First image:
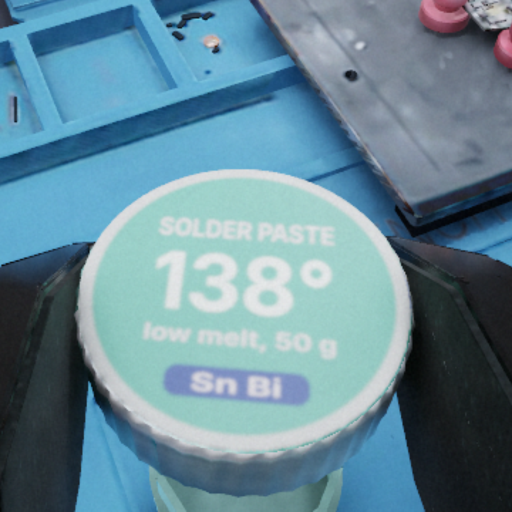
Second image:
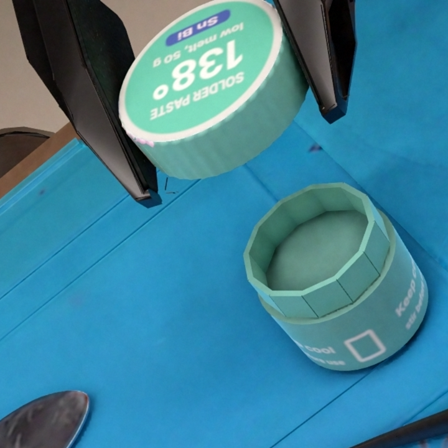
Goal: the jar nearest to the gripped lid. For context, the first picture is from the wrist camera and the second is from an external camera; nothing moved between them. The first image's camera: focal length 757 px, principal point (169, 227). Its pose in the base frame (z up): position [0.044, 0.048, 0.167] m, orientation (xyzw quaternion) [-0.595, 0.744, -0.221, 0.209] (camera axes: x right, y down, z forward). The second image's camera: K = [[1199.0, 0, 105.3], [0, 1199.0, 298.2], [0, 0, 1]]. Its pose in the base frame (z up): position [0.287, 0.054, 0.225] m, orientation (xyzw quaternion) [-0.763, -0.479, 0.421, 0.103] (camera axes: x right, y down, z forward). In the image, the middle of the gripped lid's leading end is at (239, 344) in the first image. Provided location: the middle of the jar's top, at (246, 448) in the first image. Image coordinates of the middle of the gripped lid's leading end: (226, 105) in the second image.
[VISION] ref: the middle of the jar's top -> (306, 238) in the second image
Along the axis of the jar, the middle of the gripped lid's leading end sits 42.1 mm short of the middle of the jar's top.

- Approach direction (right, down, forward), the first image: [0.05, 0.58, 0.81]
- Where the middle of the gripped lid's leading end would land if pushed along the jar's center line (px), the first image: (232, 456)
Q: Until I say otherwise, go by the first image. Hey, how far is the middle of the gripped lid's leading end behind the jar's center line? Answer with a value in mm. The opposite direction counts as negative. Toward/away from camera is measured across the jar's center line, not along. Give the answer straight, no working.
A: -1.7
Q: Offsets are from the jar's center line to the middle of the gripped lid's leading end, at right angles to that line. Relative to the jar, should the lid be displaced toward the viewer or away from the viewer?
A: Away from the viewer
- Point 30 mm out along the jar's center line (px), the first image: (254, 374)
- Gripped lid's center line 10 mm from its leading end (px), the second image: (202, 73)
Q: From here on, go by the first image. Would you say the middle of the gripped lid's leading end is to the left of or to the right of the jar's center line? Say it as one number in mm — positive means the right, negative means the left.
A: -2.3
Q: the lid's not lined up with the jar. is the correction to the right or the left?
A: to the right
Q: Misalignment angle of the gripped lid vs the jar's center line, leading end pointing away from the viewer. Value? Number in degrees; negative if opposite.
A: -2
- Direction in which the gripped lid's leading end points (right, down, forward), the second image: [0.54, 0.53, 0.65]
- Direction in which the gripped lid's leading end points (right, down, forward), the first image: [0.04, 0.61, 0.79]
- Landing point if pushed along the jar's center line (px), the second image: (316, 229)
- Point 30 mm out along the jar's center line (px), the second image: (244, 153)
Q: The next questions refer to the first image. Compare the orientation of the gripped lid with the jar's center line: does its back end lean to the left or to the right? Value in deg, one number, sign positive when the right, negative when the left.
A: 0
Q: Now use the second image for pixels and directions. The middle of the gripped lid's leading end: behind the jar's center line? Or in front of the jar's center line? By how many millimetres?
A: Behind, 0.6 mm
